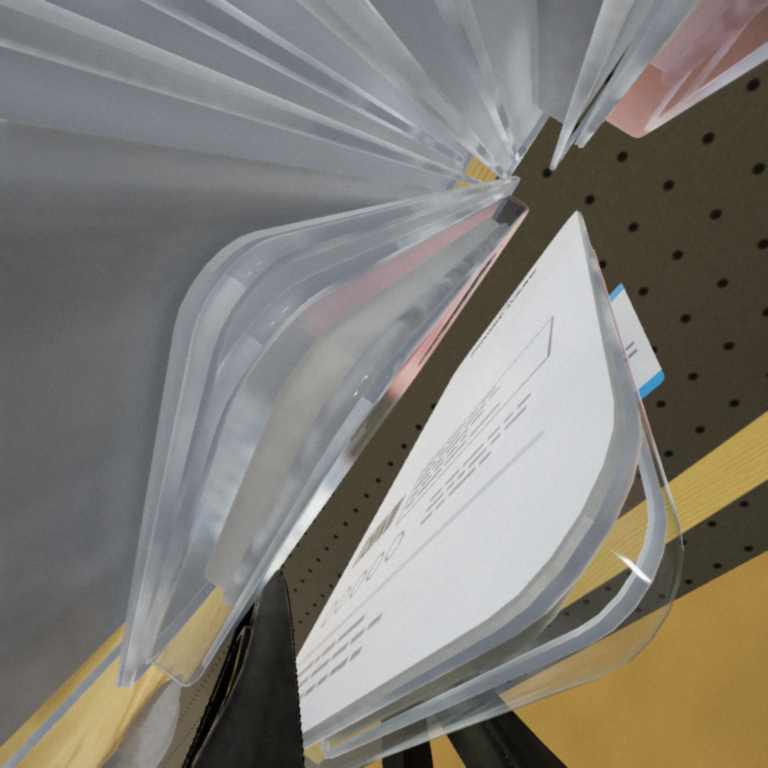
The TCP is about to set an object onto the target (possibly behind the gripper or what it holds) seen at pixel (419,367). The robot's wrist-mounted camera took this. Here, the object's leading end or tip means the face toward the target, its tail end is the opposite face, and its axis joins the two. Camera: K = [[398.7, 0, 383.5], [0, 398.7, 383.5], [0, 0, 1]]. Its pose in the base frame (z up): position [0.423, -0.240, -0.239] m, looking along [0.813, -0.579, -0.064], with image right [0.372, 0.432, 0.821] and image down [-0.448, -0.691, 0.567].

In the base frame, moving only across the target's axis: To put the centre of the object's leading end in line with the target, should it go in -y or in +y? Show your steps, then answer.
Move down in the image ≈ 5.4 mm, along [-0.49, -0.87, 0.00]
Move away from the camera ≈ -7.4 mm, along [0.87, -0.49, 0.00]
y: 5.4 × -0.87 + -7.4 × -0.49 = -1.1 mm
So: -y
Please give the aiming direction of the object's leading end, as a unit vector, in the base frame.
[0.01, -0.01, -1.00]
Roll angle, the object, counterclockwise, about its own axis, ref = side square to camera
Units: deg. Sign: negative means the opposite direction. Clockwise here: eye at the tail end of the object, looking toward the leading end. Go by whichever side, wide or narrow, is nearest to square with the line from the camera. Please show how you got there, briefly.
Across its leading end, its midline runs from [399, 472] to [583, 239]
Square to the camera, that would run from [382, 506] to [567, 245]
So it's rolled about 28° counterclockwise
So: 28
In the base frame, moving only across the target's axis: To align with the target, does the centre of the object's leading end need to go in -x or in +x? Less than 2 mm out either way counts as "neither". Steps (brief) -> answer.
Move down in the image ≈ 5.4 mm, along [-0.49, -0.87, 0.00]
Move away from the camera ≈ -7.4 mm, along [0.87, -0.49, 0.00]
x: 5.4 × -0.49 + -7.4 × 0.87 = -9.1 mm
So: -x
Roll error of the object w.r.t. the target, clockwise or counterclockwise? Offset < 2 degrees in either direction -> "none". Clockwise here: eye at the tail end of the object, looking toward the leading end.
none
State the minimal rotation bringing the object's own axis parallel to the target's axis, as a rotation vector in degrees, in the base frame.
[0, 0, 0]
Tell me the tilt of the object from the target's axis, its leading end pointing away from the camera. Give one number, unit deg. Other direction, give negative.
1
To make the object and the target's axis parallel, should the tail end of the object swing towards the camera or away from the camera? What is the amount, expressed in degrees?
Away, 1 degree
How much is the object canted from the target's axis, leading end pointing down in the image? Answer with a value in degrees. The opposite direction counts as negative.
0
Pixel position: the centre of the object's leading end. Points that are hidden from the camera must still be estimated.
[470, 382]
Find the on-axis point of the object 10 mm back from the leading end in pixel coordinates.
[495, 399]
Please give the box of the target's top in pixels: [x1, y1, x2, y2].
[183, 206, 532, 703]
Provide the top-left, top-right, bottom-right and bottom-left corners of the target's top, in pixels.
[532, 206], [426, 361], [183, 703], [365, 412]
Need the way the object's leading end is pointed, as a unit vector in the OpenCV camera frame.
[-0.82, -0.57, 0.07]
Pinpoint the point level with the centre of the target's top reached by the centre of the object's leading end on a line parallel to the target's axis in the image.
[429, 354]
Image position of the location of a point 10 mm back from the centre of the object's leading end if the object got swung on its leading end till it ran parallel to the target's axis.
[495, 399]
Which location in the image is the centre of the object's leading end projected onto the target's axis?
[463, 397]
